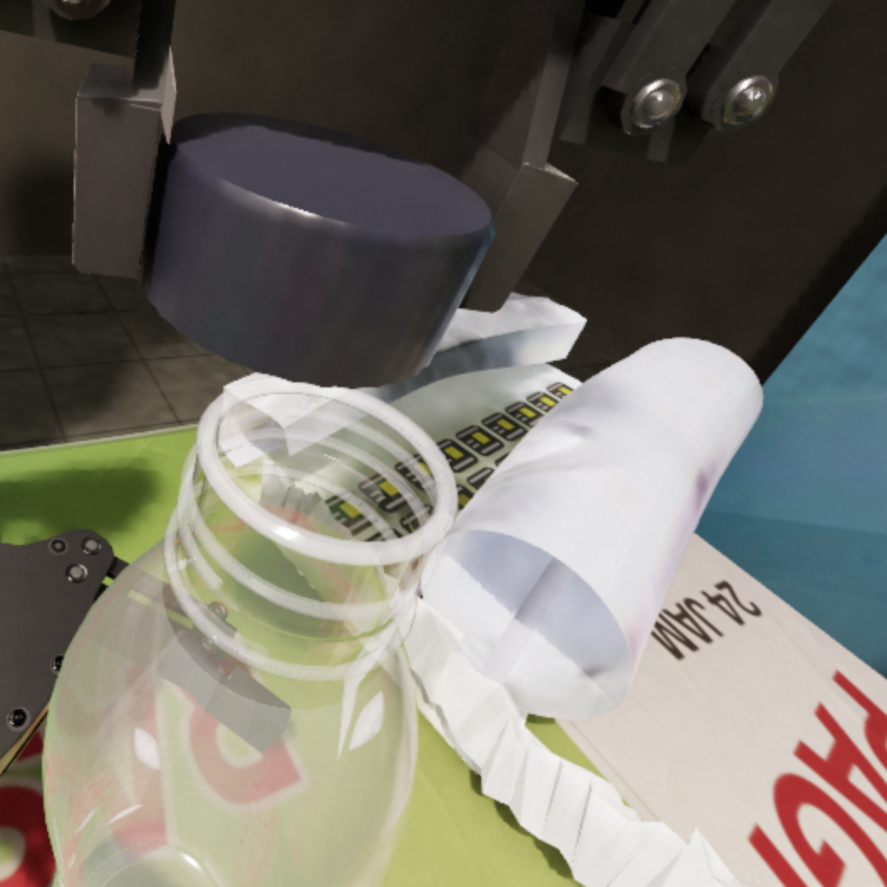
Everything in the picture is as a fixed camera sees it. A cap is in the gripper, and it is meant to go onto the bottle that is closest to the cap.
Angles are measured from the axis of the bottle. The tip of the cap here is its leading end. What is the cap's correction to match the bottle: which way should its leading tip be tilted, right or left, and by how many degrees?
Right, 2 degrees
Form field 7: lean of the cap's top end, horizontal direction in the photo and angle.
Right, 2°
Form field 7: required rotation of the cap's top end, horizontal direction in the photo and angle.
Left, 2°
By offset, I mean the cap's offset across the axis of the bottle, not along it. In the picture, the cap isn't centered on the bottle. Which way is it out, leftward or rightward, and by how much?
Leftward, 10.9 mm
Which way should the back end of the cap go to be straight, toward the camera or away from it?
Away from the camera, by 2°.
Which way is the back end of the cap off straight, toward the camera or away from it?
Toward the camera, by 2°.
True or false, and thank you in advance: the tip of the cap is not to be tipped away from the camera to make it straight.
True
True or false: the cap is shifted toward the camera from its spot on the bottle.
False
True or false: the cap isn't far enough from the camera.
False
